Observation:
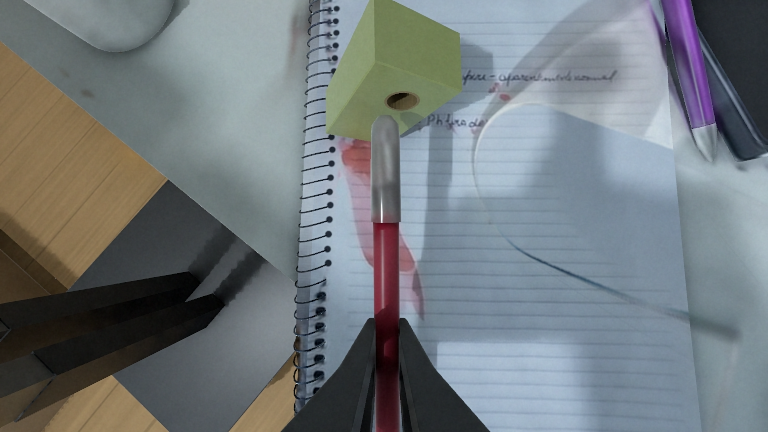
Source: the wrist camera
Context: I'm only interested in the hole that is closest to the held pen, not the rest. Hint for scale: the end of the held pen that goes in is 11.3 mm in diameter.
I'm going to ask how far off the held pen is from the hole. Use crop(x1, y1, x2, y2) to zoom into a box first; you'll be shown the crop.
crop(300, 80, 500, 280)
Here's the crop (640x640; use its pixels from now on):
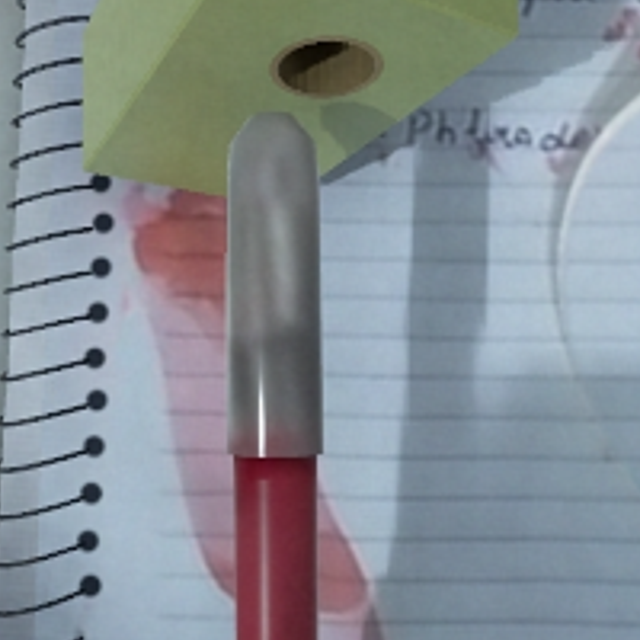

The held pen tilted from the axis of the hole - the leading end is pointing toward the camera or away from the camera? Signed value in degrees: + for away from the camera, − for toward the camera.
-8

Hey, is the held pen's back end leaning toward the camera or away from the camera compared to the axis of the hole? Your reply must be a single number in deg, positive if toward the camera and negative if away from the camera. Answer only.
-8

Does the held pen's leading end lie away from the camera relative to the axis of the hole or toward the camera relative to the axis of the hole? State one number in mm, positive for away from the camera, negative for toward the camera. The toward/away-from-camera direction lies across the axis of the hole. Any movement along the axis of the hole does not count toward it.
-3.9

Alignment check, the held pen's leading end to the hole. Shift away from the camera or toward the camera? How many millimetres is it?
Away, 3.9 mm
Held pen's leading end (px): (272, 114)
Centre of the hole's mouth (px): (326, 69)
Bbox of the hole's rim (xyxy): [277, 40, 375, 94]
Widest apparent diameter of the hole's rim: 98 px
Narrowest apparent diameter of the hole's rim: 53 px
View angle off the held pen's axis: 71°
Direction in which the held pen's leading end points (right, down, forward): [-0.01, -1.00, -0.06]
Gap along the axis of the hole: 7.6 mm
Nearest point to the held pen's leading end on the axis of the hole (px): (327, 128)
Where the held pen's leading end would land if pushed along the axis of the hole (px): (271, 54)
